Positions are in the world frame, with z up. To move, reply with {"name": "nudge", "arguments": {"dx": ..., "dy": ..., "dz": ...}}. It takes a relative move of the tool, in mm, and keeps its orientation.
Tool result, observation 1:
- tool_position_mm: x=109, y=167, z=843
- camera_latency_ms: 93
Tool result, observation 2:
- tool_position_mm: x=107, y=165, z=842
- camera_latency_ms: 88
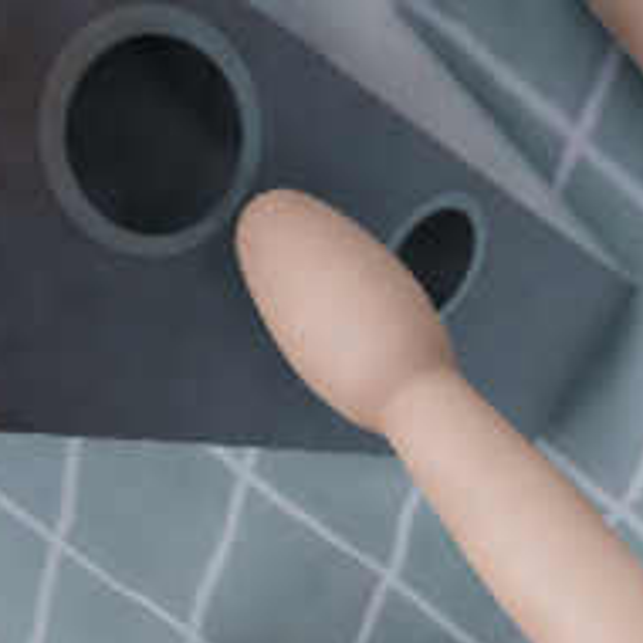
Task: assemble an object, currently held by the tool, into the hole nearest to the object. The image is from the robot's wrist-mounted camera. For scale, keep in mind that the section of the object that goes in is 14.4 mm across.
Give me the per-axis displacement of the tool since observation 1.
x=-2, y=-2, z=-1
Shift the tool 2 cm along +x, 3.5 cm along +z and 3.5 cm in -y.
{"name": "nudge", "arguments": {"dx": 20, "dy": -35, "dz": 35}}
